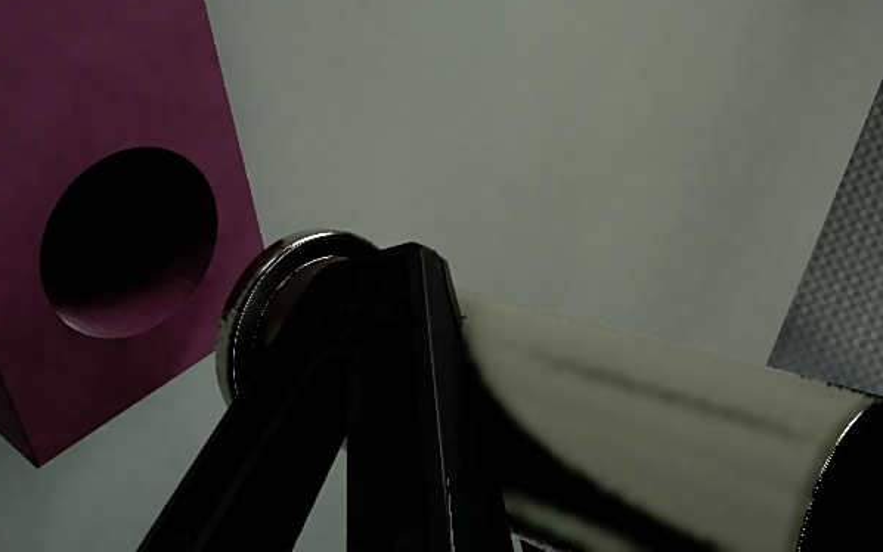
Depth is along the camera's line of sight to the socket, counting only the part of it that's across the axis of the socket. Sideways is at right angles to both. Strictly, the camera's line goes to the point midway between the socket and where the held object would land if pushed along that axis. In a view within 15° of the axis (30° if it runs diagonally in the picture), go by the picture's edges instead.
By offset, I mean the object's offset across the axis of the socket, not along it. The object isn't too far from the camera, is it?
Yes, it is.
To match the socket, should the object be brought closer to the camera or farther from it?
Closer
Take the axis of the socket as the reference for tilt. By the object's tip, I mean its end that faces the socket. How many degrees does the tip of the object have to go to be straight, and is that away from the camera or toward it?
10°, toward the camera
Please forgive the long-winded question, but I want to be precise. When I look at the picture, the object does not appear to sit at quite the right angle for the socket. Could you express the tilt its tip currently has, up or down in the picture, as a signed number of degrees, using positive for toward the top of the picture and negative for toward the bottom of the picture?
-5°
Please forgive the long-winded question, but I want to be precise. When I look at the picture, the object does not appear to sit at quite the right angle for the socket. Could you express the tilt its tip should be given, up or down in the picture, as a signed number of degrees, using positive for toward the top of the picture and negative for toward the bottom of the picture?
+5°
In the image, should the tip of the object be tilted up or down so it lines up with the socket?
up
